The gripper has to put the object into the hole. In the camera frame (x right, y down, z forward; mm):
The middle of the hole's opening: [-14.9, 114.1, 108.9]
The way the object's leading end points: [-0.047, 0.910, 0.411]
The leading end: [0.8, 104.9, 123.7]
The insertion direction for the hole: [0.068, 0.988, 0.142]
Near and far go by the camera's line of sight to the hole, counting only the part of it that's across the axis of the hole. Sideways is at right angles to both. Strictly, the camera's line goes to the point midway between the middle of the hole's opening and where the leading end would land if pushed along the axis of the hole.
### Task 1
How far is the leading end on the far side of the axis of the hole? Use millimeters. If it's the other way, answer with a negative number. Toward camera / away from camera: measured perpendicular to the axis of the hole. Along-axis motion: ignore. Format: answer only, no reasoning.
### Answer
+13.2
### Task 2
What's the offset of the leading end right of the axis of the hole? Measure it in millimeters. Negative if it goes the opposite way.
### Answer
+18.4
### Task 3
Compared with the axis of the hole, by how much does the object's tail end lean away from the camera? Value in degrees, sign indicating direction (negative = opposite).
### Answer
-17
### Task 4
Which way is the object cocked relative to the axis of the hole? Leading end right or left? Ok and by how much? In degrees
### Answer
4° left
